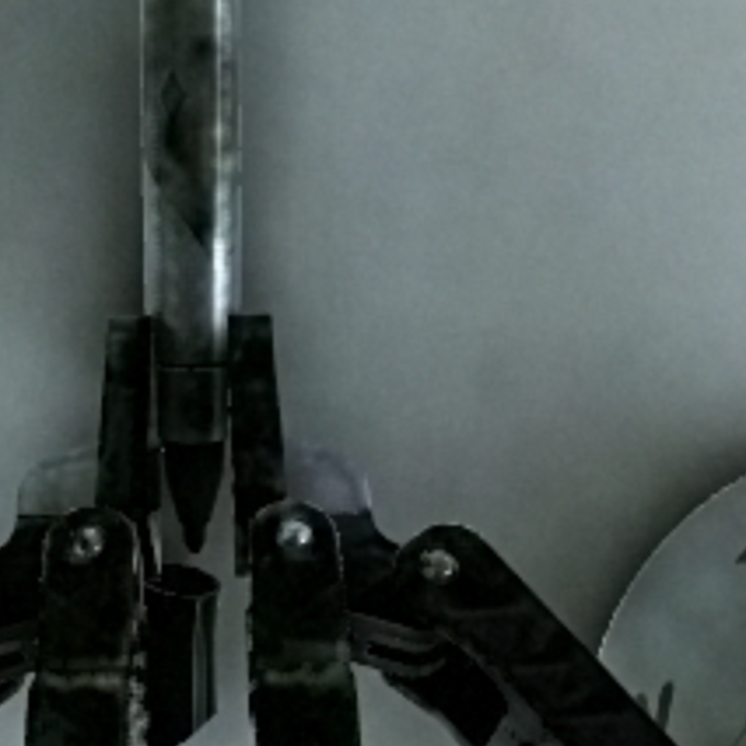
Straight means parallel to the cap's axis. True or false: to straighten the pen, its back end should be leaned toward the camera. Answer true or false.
false
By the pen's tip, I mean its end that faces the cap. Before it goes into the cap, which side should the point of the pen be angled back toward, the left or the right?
It should be angled back toward the left.
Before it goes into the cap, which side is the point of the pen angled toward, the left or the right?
It's angled toward the right.
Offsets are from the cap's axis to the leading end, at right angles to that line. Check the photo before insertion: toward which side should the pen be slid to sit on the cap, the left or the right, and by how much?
The left, 2.1 mm
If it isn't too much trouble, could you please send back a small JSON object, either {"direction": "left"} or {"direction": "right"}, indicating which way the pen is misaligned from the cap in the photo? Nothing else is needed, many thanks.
{"direction": "right"}
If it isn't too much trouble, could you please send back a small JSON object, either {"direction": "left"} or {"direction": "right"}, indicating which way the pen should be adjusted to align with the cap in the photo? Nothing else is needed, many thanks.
{"direction": "left"}
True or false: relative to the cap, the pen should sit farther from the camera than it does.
False
